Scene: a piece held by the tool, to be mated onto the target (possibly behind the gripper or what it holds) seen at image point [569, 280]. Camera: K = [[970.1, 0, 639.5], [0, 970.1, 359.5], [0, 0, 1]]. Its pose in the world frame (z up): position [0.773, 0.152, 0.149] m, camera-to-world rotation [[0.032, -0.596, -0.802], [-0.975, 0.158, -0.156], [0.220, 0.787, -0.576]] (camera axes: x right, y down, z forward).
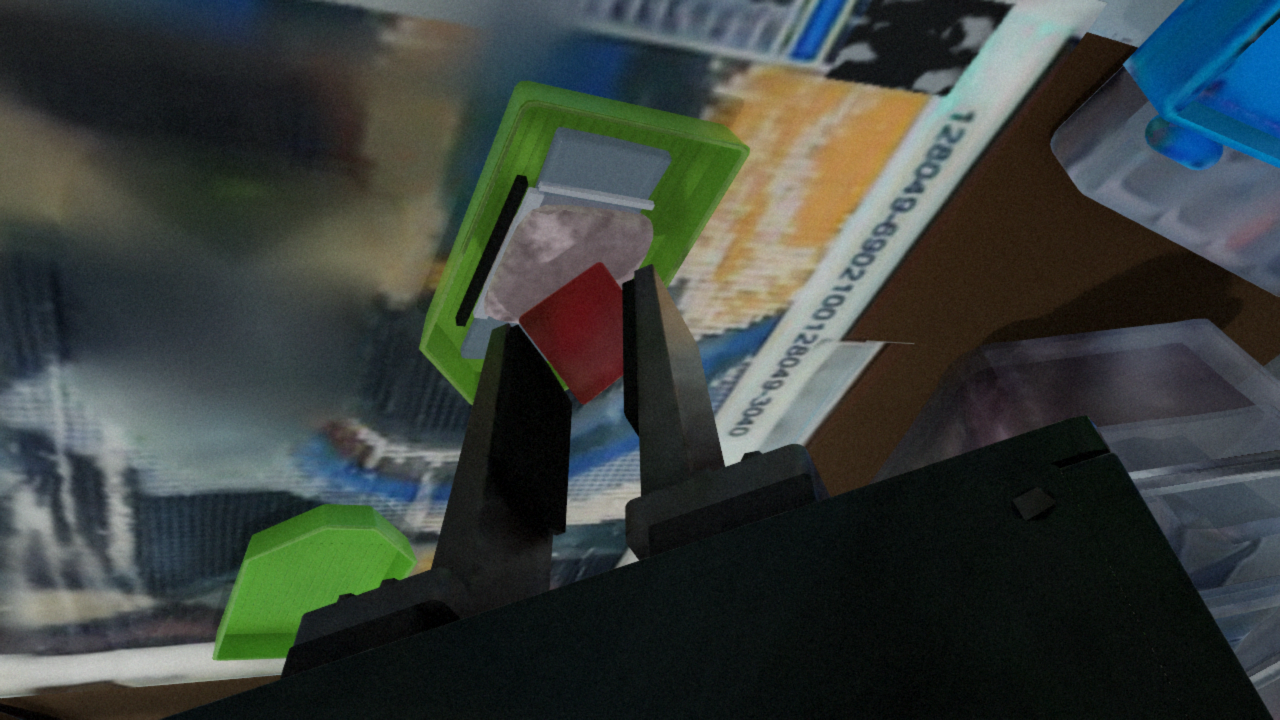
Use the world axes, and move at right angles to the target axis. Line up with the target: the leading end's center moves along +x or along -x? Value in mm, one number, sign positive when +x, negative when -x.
4
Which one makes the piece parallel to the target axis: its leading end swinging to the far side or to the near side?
near side
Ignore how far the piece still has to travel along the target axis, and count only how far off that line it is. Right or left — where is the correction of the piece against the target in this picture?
Left
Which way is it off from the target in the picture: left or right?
Right
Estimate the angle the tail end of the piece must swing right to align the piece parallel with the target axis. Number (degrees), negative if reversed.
14
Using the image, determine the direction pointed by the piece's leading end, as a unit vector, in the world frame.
[-0.49, -0.31, -0.82]
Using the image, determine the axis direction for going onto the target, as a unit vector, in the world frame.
[0.00, 0.00, -1.00]
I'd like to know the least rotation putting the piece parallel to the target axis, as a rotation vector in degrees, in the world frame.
[19, -30, 0]
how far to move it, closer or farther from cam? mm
closer, 4 mm
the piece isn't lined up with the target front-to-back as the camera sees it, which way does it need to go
forward, toward the camera
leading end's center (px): (592, 333)
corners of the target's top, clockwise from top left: (533, 216), (658, 237), (599, 334), (483, 322)
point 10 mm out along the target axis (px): (577, 316)
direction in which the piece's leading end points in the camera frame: [0.10, -0.40, 0.91]
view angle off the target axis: 49°
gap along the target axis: 12 mm
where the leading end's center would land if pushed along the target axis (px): (581, 290)
